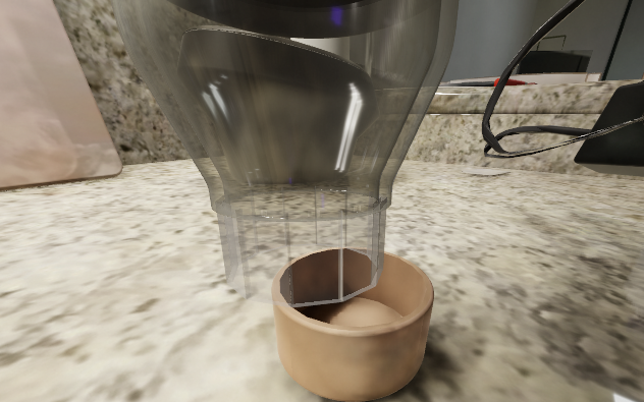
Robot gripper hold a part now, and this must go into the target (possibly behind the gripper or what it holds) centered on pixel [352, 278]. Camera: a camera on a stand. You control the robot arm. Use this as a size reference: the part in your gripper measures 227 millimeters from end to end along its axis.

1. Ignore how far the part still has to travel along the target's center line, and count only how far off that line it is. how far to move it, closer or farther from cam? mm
farther, 4 mm
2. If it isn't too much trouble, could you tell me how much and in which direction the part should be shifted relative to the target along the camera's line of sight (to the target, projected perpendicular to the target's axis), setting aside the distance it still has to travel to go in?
4 mm away from the camera
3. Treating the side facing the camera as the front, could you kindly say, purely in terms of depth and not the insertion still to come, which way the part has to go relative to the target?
Toward the back
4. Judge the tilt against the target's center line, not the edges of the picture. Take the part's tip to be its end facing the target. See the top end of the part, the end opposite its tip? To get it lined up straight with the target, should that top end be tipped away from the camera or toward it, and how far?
Toward the camera, 5 degrees.
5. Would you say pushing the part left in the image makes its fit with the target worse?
Yes
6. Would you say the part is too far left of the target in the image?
Yes
